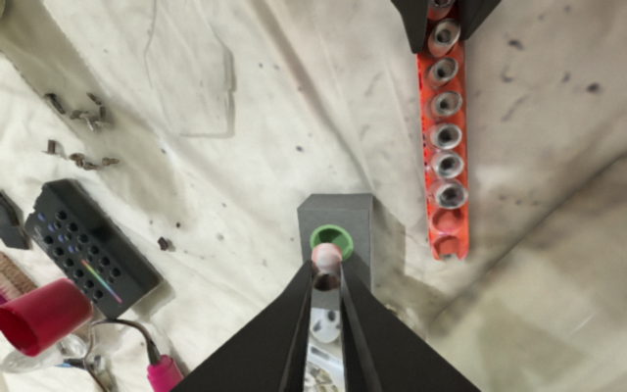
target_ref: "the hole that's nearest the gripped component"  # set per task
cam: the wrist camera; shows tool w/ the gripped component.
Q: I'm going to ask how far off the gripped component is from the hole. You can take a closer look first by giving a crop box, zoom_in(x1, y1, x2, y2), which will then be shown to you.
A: zoom_in(270, 200, 370, 300)
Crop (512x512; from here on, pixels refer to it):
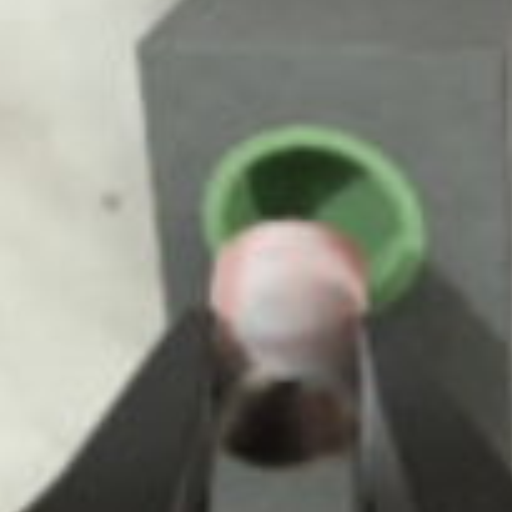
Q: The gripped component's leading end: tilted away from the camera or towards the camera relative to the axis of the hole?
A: towards
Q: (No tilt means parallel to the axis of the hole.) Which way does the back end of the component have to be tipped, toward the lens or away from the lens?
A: Toward the lens
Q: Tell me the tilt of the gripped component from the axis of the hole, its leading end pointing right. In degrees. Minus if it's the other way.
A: -17.0
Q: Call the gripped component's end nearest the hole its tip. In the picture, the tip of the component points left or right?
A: left
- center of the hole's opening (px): (310, 227)
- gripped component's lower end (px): (289, 274)
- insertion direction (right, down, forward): [0.27, -0.29, 0.92]
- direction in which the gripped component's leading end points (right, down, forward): [0.05, -0.54, 0.84]
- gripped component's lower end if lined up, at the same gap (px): (289, 276)
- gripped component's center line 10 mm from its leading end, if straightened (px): (263, 333)
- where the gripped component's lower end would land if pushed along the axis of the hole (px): (311, 225)
